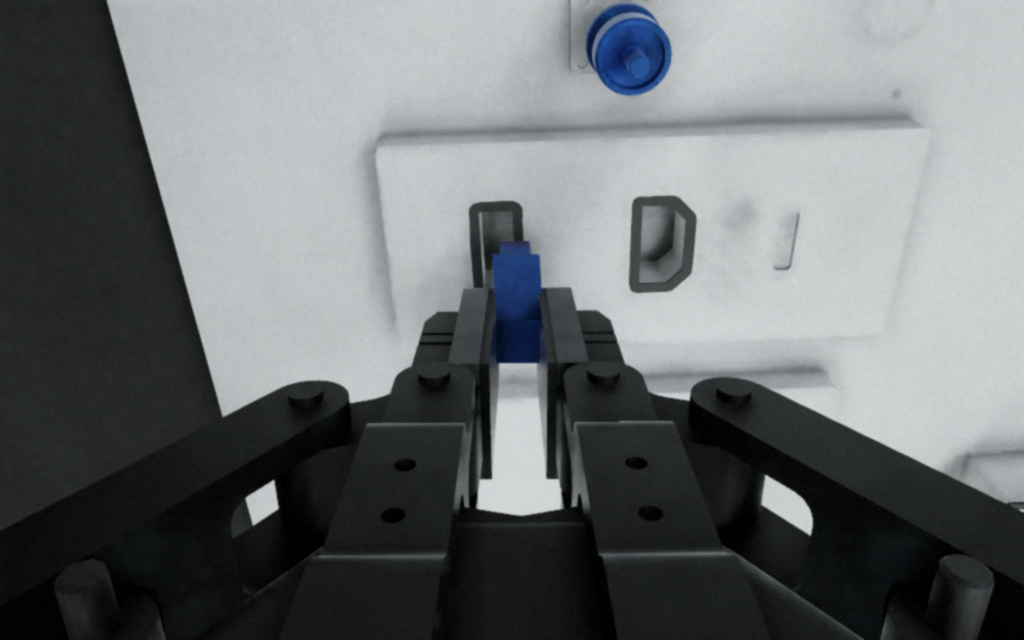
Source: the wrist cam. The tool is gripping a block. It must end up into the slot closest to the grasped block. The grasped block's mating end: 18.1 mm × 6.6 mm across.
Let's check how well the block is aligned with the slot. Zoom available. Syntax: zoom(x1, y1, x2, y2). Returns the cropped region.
zoom(420, 160, 620, 360)
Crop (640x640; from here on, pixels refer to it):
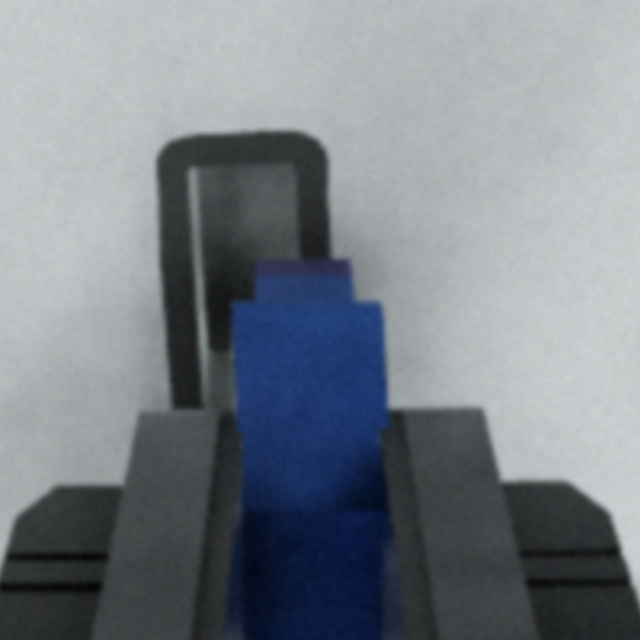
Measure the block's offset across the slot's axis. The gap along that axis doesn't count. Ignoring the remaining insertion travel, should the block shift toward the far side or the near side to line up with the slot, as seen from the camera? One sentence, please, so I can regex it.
It should shift toward the near side.
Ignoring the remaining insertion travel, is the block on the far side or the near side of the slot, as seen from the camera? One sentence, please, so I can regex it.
It is on the far side.
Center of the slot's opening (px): (248, 294)
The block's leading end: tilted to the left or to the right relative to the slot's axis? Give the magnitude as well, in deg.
Left, 0.8 degrees
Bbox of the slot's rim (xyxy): [186, 161, 307, 420]
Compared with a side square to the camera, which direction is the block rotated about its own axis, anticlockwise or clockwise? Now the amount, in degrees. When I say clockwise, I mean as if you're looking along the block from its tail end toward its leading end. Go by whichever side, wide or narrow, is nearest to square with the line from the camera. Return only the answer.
Clockwise, 2.9 degrees
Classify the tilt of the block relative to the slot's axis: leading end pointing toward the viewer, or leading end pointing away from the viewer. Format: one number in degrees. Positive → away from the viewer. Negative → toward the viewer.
-0.2
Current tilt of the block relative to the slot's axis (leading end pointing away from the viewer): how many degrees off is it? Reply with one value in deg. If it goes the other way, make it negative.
-0.2
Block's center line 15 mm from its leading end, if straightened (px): (305, 482)
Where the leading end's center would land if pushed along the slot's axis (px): (301, 342)
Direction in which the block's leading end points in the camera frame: [-0.02, -0.50, 0.87]
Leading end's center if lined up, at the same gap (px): (248, 328)
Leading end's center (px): (302, 376)
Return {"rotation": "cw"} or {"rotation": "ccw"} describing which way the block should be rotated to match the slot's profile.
{"rotation": "ccw"}
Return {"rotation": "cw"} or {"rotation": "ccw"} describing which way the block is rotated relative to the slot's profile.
{"rotation": "cw"}
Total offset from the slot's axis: 5.3 mm
